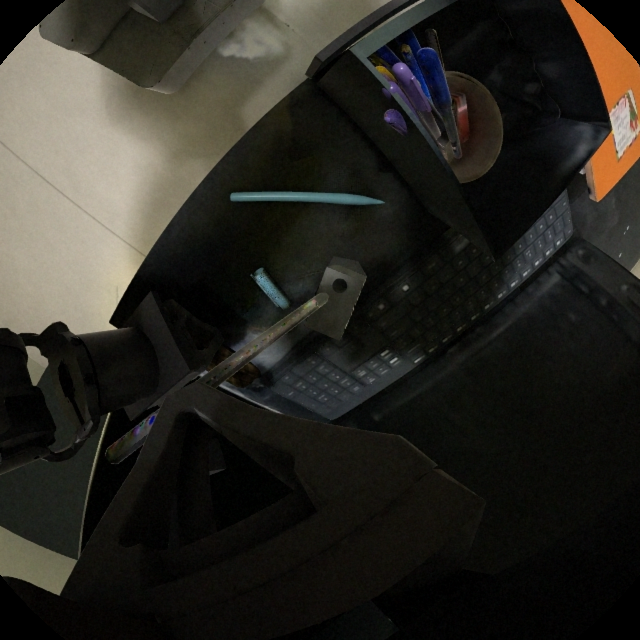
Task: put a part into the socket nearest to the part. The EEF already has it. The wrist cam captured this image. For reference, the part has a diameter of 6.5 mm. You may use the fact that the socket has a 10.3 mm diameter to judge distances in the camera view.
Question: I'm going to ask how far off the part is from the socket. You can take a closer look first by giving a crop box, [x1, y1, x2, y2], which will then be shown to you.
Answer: [260, 240, 360, 340]
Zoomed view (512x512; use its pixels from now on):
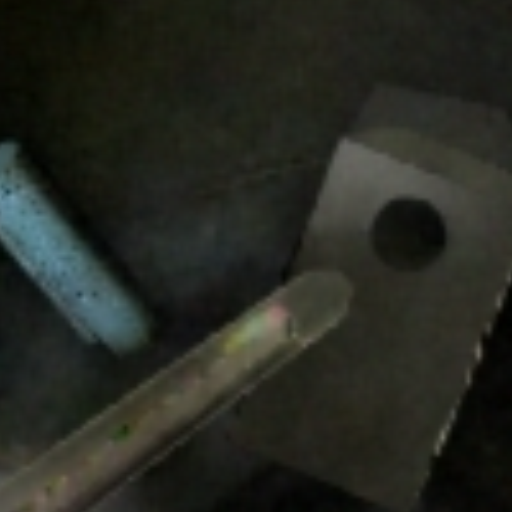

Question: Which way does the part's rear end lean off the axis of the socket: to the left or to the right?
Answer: left

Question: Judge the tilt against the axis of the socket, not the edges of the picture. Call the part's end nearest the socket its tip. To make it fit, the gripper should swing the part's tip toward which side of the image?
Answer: Left
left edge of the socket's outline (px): (370, 233)
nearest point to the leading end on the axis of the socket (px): (366, 265)
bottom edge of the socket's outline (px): (408, 272)

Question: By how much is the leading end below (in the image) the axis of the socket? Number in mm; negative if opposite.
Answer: 2.7

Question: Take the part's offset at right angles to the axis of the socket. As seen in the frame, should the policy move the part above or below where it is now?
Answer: Above
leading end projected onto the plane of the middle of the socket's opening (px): (381, 253)
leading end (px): (333, 288)
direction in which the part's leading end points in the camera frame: [0.52, -0.43, 0.74]
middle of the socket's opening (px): (408, 234)

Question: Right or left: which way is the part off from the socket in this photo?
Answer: It's off to the left.

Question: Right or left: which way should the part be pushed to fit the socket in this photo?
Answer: It should be pushed to the right.

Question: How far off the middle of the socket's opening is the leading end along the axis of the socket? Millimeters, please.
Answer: Hard to tell from nearly end-on: about 28 to 49 mm. A look from the side would help.

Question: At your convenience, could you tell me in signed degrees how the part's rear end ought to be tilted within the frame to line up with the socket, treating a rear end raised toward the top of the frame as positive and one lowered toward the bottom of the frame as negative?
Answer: +15°

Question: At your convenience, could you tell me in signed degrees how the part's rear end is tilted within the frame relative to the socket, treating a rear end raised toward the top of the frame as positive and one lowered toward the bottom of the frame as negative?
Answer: -15°
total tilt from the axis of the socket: 25°
